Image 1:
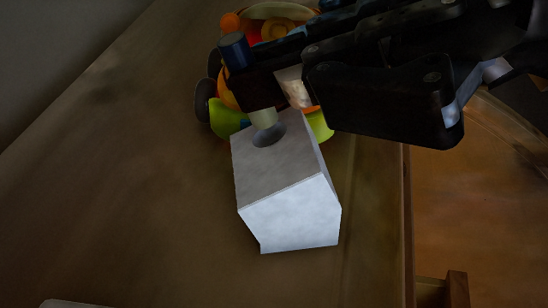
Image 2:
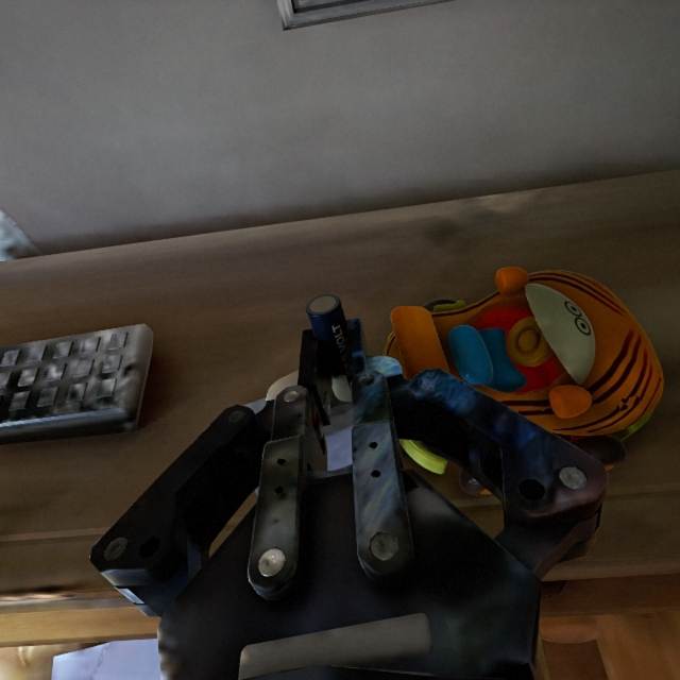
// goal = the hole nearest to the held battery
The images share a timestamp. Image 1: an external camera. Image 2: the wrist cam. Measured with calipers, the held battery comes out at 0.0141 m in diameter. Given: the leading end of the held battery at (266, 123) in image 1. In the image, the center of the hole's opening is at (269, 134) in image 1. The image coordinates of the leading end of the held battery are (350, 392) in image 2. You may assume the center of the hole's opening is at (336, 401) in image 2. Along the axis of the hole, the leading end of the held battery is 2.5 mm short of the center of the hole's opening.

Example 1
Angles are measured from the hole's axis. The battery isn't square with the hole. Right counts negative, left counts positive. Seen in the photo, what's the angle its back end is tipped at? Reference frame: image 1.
-6°

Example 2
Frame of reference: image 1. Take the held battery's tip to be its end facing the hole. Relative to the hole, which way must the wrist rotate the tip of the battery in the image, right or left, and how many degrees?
Right, 6 degrees

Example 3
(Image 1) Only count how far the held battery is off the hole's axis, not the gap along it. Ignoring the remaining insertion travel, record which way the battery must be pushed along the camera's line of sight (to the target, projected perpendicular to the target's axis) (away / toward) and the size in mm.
Toward, 6.9 mm

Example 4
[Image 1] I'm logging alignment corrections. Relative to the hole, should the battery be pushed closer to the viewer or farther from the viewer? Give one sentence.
It should be pushed closer to the viewer.

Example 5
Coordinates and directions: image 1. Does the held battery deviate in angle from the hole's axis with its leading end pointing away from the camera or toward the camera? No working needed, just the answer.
Away

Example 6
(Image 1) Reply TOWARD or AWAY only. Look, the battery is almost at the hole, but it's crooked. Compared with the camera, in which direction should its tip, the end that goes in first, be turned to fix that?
TOWARD

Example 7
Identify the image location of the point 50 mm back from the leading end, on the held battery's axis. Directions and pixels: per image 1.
(230, 39)

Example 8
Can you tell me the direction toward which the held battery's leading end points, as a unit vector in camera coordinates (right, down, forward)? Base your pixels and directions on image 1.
[0.32, 0.73, 0.60]

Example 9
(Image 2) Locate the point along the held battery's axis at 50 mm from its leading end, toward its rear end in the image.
(322, 304)

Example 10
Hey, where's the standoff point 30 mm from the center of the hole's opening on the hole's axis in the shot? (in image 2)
(321, 348)

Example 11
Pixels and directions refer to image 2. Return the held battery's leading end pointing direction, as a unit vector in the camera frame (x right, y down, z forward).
[0.23, 0.75, 0.62]

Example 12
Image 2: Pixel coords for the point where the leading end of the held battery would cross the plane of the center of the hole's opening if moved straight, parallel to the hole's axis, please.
(351, 396)

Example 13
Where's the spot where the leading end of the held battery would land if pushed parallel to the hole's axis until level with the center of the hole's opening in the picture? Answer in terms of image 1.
(268, 126)
